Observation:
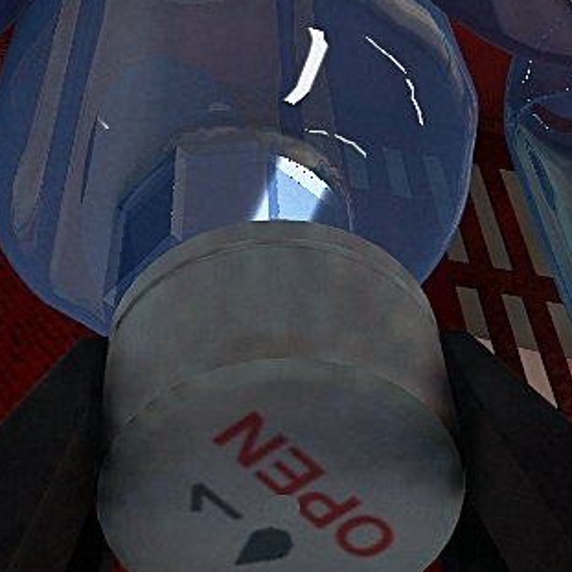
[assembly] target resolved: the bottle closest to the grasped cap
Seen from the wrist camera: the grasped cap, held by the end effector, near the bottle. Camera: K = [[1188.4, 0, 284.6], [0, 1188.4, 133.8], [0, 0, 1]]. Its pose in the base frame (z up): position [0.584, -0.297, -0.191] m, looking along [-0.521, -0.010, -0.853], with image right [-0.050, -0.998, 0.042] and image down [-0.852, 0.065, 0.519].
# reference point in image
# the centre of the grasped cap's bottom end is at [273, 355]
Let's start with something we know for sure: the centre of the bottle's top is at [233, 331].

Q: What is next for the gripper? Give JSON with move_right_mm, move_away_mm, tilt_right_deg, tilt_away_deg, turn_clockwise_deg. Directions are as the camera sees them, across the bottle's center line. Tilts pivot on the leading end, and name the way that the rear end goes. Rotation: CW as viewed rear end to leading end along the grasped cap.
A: {"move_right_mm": -3.8, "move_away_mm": -0.3, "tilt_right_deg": 0, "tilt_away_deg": 2, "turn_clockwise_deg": 0}
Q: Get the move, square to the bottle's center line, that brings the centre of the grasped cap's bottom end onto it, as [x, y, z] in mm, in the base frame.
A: [0.4, 3.8, 0.0]
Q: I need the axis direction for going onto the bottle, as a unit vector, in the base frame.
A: [0.00, 0.00, -1.00]
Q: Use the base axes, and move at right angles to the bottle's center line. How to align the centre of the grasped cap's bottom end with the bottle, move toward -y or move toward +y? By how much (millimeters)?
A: 3.8 mm +y
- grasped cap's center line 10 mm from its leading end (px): [277, 427]
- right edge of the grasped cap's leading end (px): [437, 349]
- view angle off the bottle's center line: 41°
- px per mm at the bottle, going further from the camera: 7.7
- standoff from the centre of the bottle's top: 3.3 mm
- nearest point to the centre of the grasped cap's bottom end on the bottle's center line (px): [233, 354]
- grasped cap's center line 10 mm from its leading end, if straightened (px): [276, 430]
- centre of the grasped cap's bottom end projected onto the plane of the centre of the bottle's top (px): [272, 332]
